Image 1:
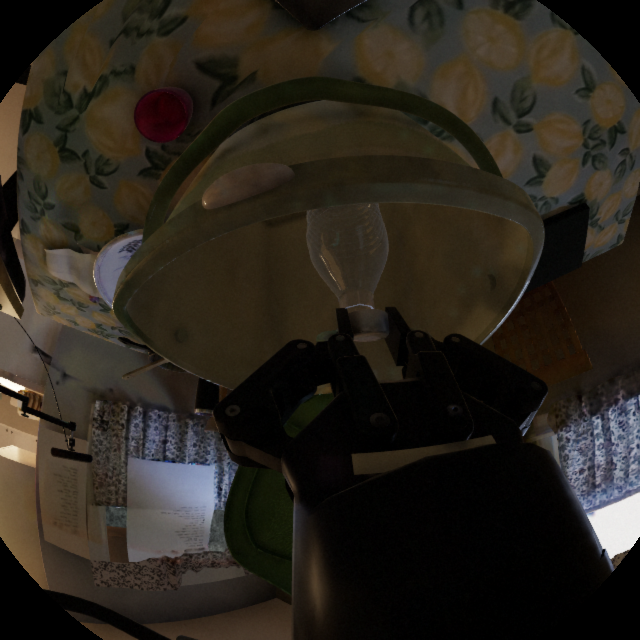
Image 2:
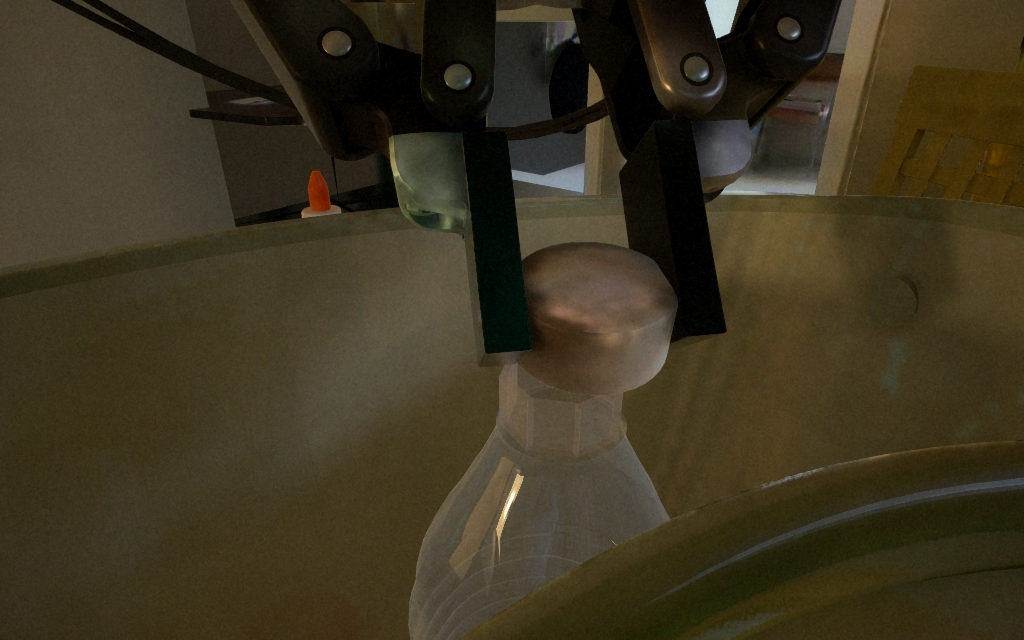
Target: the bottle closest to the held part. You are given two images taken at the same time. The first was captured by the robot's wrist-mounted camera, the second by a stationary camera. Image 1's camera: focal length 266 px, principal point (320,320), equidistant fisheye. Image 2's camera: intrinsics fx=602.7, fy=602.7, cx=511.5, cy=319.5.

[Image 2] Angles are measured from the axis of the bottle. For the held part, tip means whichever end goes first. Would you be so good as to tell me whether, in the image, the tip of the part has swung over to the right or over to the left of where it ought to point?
It has swung 2° over to the left.

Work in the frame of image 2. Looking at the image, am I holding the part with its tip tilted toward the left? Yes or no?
Yes

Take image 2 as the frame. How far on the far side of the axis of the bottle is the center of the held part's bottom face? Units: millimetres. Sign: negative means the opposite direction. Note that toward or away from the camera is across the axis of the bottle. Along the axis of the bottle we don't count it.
4

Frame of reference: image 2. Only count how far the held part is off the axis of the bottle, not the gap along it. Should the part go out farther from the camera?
No

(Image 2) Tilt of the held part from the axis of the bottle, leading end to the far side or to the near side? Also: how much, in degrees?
Far side, 10°

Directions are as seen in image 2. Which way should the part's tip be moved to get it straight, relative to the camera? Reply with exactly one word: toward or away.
toward
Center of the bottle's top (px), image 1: (357,313)
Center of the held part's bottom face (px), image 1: (366,315)
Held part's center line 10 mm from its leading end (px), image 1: (367,330)
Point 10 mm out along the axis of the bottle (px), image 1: (359,326)
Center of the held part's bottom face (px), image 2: (586,344)
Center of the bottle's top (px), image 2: (563,371)
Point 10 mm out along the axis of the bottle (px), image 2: (565,321)
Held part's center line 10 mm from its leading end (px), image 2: (590,299)
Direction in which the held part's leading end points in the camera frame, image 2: [0.00, 0.80, 0.60]
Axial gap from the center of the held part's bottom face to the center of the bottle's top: 4 mm
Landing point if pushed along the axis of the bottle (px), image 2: (585,362)
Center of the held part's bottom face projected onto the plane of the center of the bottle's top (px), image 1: (365,310)

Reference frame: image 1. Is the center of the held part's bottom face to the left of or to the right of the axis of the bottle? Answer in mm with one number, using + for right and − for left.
5

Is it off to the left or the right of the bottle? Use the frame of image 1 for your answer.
right

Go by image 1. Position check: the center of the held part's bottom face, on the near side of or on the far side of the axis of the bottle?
Near side

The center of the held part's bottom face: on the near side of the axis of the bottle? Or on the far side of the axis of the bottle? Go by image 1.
Near side
